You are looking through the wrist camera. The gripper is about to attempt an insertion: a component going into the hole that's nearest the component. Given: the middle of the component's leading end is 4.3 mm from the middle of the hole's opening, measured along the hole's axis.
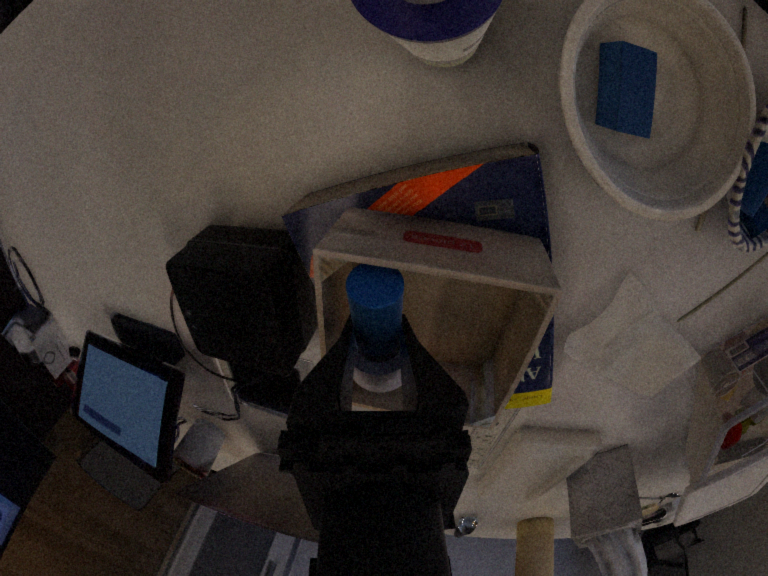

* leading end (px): (377, 335)
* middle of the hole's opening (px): (378, 340)
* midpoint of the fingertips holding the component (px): (378, 321)
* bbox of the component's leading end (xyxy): [355, 316, 400, 356]
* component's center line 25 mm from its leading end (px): (376, 317)
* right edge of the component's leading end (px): (400, 333)
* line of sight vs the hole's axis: 27 deg
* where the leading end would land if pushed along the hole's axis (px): (378, 338)
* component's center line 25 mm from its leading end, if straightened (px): (376, 316)
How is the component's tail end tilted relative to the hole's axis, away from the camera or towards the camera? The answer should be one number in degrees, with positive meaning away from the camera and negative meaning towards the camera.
-2
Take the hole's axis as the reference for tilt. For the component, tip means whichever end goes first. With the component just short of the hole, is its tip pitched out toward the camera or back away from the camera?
Back away from the camera
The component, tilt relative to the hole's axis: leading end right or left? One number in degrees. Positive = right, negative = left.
0
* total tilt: 2 deg
